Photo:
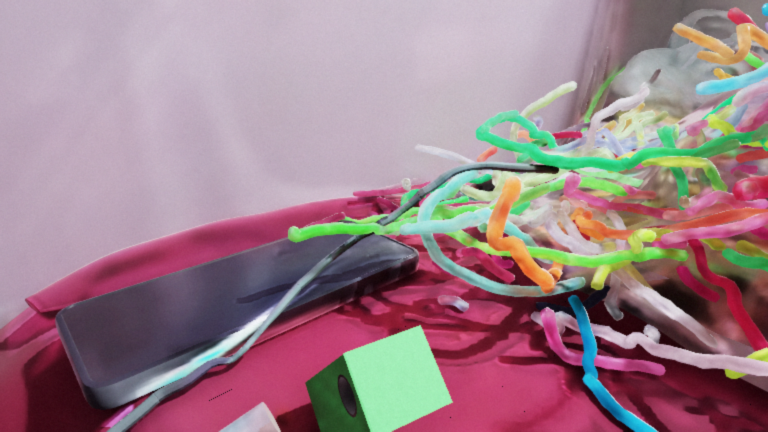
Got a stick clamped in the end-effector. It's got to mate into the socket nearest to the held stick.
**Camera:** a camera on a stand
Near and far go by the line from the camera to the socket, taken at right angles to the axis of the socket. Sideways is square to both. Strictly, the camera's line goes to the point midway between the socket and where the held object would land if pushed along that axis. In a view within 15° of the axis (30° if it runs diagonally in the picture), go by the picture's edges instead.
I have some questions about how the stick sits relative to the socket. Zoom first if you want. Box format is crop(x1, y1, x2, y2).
crop(240, 292, 380, 432)
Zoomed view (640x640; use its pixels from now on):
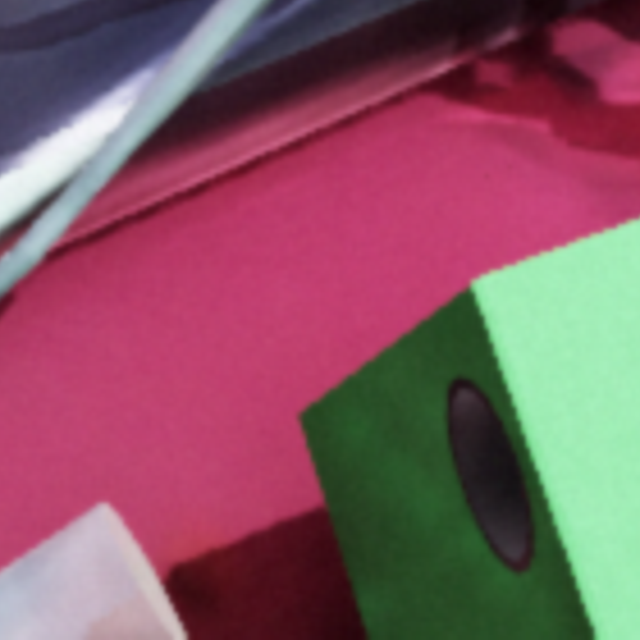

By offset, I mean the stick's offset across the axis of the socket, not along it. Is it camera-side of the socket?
No.

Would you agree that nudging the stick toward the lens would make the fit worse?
No

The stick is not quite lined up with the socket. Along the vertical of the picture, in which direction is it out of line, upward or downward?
Upward

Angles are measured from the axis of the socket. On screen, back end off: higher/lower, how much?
Lower, 13°

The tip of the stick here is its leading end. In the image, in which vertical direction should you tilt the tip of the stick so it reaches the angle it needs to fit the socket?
Down

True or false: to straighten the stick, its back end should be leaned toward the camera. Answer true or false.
true

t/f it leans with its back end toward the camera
false

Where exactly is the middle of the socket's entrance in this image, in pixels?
[488, 474]

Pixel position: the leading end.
[145, 575]

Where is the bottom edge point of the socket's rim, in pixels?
[517, 560]

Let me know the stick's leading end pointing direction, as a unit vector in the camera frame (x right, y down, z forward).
[0.82, -0.50, 0.29]

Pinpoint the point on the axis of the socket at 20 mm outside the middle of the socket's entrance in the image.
[182, 600]

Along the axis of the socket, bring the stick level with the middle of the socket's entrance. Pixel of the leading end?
[467, 445]
